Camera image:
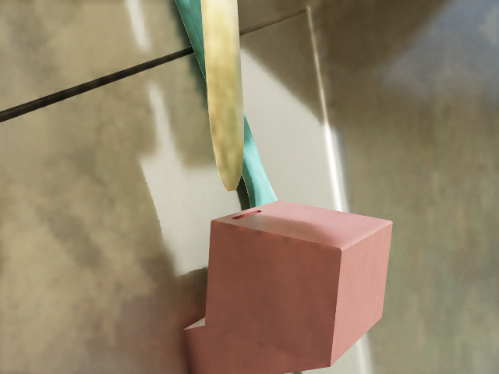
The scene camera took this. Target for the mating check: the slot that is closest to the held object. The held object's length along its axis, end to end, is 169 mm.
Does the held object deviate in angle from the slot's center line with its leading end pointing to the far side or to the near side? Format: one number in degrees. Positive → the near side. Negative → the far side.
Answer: +8

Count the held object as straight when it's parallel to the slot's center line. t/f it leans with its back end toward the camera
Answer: false

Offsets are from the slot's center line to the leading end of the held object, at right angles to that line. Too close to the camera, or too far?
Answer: Too close.

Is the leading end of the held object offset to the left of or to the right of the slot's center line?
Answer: left

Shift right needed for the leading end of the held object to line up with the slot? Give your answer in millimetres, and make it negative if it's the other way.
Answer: +5.0

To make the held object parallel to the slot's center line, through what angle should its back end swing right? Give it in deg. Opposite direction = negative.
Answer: +7

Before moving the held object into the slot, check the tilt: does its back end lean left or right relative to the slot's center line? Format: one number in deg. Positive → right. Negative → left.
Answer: -7

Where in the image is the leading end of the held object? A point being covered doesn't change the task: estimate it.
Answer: [231, 190]

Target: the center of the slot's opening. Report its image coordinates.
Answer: [247, 214]

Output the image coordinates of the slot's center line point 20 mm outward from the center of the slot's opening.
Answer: [251, 148]

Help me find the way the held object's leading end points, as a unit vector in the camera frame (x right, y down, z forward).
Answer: [0.05, 1.00, 0.05]

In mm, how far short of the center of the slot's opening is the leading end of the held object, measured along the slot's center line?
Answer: 8.1 mm

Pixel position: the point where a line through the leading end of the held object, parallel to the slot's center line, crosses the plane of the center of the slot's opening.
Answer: [229, 217]

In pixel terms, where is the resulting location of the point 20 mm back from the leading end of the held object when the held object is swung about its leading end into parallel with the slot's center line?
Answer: [236, 121]

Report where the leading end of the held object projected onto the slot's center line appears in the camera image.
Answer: [248, 188]
